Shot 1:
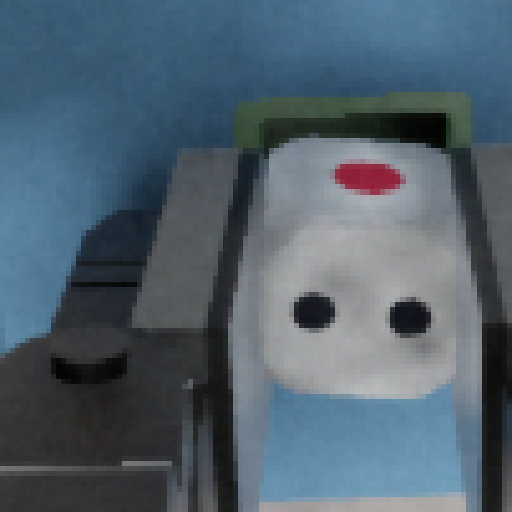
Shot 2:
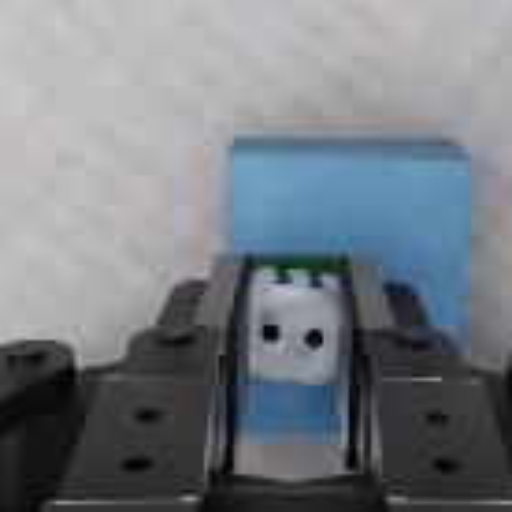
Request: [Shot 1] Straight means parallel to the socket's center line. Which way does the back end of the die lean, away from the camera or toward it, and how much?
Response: Away from the camera, 6 degrees.

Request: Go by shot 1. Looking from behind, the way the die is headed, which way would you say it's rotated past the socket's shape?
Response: Clockwise.

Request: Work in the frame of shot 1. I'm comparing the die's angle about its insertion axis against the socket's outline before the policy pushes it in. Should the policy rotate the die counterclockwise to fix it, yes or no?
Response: Yes.

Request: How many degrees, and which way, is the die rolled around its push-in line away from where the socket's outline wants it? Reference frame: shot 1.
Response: 6° clockwise.

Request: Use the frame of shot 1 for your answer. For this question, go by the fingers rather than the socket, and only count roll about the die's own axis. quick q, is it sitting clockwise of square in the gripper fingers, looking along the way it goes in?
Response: yes
